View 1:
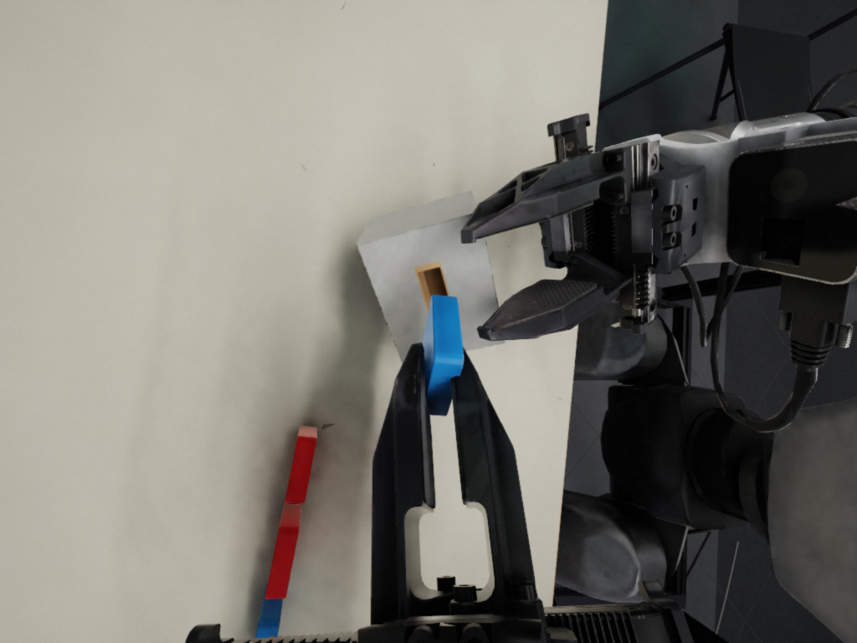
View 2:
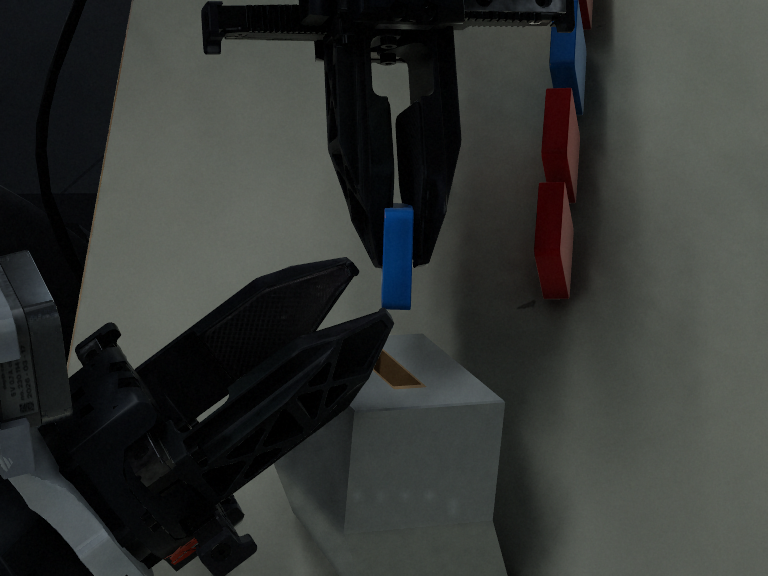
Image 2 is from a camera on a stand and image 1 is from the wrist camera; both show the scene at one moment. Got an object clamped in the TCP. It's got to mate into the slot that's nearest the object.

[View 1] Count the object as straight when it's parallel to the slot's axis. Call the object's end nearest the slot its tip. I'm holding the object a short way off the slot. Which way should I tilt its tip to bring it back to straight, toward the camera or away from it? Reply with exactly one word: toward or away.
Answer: away

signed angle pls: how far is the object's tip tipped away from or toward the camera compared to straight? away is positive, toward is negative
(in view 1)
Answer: -12.4°

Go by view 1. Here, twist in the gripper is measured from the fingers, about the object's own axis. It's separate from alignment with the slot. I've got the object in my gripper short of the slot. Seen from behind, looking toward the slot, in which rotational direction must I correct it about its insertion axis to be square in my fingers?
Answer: Counter-clockwise

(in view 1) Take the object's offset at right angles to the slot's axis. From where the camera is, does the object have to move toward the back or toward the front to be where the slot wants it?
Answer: back

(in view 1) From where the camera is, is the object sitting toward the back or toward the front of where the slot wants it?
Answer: front

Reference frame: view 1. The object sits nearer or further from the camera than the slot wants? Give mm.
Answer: Nearer, 2.2 mm.

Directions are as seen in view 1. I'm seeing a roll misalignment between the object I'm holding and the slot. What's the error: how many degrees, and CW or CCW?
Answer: 23.2° CW
